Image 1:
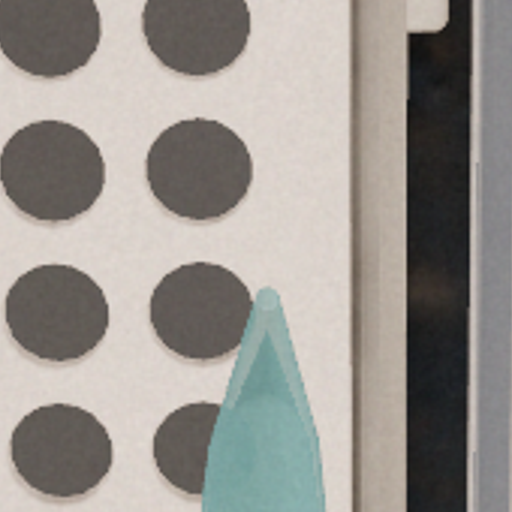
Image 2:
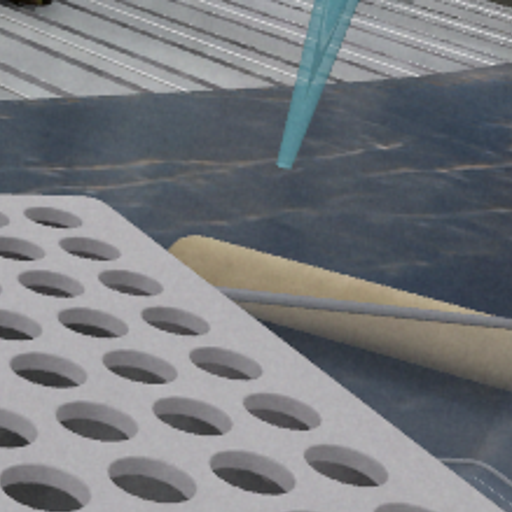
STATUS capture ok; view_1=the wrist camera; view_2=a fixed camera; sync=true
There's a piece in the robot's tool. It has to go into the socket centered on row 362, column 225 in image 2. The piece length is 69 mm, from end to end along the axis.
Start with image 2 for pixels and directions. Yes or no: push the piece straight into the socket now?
No. Move the piece 0.008 m nearer to the camera. Then push it straight in.
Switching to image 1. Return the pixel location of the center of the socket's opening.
(201, 315)
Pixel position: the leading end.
(267, 298)
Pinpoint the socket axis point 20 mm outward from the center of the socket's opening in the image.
(194, 389)
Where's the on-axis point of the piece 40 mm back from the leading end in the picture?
(263, 505)
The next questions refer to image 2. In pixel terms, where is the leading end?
(284, 165)
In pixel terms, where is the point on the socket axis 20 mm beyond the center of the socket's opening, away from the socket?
(279, 181)
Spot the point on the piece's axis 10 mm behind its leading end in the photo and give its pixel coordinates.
(314, 70)
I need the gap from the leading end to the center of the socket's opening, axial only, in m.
0.020 m
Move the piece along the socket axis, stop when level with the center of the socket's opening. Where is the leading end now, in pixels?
(233, 336)
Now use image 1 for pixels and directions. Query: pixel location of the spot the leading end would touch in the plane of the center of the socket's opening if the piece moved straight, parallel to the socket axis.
(267, 233)
